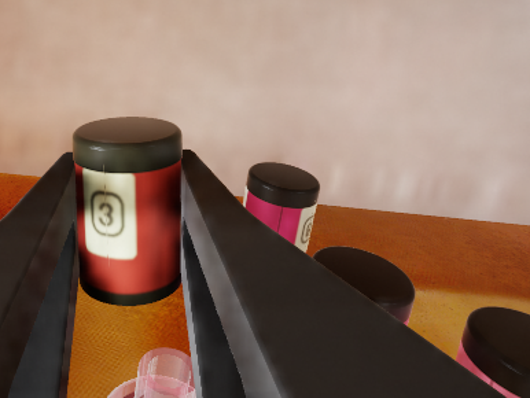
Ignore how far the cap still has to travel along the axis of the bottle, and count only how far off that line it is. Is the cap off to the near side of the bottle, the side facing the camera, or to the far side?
far

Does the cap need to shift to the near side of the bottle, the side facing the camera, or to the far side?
near

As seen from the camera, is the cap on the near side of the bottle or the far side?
far

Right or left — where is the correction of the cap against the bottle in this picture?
Right

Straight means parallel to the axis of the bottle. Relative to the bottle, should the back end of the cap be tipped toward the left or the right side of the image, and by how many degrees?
Toward the right side, 8 degrees

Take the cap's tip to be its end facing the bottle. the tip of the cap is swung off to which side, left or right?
right

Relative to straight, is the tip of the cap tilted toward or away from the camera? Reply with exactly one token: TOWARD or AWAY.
TOWARD
